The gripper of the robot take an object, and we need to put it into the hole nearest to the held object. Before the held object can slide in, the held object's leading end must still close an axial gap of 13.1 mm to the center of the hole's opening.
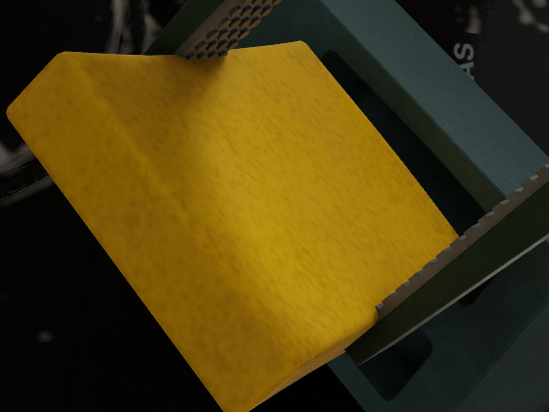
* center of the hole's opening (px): [396, 173]
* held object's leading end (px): [369, 172]
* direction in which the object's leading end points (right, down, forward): [0.42, -0.14, 0.90]
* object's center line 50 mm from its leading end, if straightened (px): [250, 171]
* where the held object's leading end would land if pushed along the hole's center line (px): [396, 172]
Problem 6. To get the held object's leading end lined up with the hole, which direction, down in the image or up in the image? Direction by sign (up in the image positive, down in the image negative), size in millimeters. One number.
-0.2
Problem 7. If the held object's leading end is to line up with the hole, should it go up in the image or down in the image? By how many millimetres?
down, 0.2 mm
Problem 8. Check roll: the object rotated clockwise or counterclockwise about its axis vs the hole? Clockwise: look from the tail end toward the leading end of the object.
clockwise
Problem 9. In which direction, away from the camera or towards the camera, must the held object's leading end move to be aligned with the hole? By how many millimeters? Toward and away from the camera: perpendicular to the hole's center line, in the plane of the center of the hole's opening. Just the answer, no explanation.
0.0 mm
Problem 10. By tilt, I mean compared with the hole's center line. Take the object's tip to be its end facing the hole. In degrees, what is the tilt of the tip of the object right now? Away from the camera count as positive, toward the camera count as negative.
+13°
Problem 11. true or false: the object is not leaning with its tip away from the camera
false
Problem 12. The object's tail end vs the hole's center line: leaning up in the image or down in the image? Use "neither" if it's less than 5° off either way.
down
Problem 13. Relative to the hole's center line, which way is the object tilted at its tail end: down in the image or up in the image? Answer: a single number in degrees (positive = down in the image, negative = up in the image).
6
